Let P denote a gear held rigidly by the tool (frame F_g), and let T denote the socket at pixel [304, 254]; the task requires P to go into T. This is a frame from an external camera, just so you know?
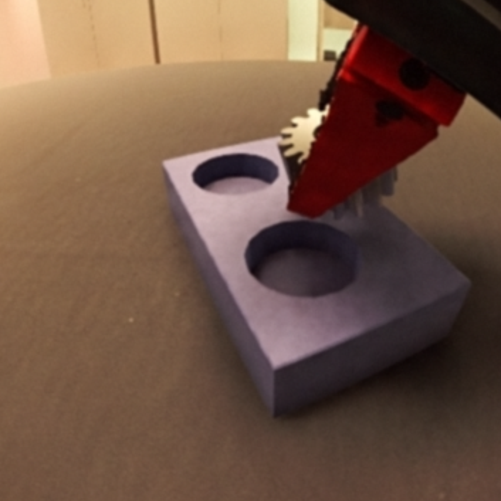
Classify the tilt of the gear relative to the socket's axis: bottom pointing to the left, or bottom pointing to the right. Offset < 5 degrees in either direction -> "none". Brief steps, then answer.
Bottom at (344, 183)
10 mm back along its center line: (340, 163)
If it were straight, that would be at (347, 161)
The difference has a component of 6.2 px to the left
At about 2.59 px/mm, that's 6.2 / 2.59 = 2.4 mm
Its tail end leans asin(2.4 / 10) = 14° that way, so its bottom points to the right
Answer: Right

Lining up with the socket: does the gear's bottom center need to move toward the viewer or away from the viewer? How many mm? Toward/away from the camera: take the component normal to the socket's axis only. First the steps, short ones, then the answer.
Bottom at (344, 183), socket at (304, 254)
Gap along the axis ≈ 16.1 mm
Pushed straight in, it lands at (340, 216)
Its miss has a component of 41.6 px away from the viewer
Scale that way ≈ 1.51 px/mm
Offset = 41.6 / 1.51 = 27.5 mm
Answer: 27.5 mm toward

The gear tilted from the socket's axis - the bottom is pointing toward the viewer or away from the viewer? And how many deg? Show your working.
If it were straight, the gear would be seen about 61° from end-on
It's seen about 51° from end-on
Its tail end leans 61 - 51 = 10° toward the viewer, so its bottom points away from the viewer
Answer: 10 degrees away
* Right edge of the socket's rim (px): (363, 260)
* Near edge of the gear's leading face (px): (345, 220)
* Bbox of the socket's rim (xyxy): [244, 220, 363, 297]
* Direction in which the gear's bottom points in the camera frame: [0.28, 0.62, 0.73]
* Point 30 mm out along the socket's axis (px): (308, 183)
